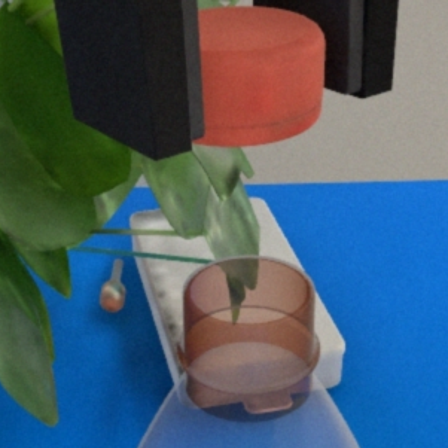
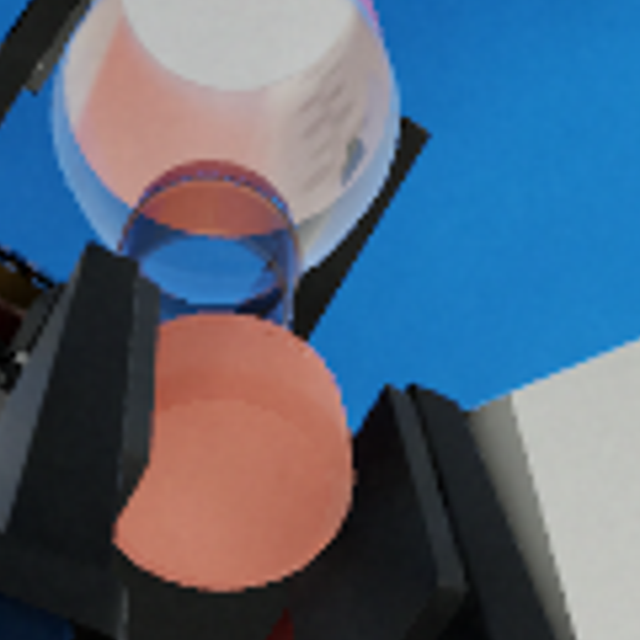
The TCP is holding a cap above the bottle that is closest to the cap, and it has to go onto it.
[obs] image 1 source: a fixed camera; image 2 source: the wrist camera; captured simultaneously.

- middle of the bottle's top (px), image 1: x=248, y=289
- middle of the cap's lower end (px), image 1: x=235, y=114
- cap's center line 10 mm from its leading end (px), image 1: x=234, y=57
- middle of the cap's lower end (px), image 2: x=220, y=416
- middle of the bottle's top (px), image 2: x=205, y=305
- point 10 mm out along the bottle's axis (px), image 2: x=201, y=343
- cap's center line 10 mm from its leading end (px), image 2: x=219, y=466
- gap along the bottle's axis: 33.1 mm
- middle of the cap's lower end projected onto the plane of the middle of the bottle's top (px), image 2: x=228, y=278
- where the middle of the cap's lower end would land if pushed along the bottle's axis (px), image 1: x=235, y=274

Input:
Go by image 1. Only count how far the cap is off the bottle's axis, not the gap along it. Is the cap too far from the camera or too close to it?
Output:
Too far from the camera, by 5.2 mm.

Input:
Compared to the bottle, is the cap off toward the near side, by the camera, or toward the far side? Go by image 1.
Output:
Toward the far side, 5.2 mm.
